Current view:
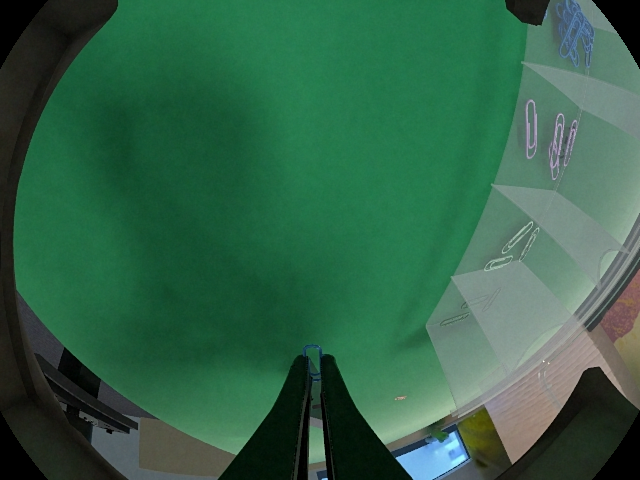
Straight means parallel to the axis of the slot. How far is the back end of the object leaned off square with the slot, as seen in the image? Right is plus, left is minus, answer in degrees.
-2°
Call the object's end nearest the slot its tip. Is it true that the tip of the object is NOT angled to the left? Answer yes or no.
yes
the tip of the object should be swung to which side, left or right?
left
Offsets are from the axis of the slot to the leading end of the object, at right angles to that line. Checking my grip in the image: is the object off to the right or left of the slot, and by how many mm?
Left, 3.2 mm
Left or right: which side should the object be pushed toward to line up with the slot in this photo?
right
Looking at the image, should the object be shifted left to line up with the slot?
No
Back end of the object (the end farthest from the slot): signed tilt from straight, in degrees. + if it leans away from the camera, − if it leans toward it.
8°
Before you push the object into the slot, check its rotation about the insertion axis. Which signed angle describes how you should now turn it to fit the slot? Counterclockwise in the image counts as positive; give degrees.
+12°
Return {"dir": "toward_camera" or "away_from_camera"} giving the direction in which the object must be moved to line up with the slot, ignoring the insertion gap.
{"dir": "toward_camera"}
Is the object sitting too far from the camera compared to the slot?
Yes
